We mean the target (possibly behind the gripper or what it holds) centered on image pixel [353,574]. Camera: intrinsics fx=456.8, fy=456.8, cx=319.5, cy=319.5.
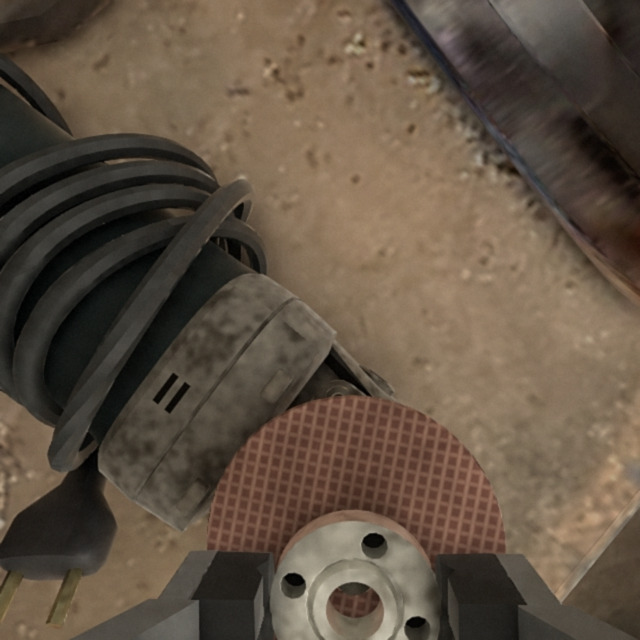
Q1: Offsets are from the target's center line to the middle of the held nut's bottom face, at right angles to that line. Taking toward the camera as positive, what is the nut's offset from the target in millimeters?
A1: -2 mm
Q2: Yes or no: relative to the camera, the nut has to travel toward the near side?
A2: Yes
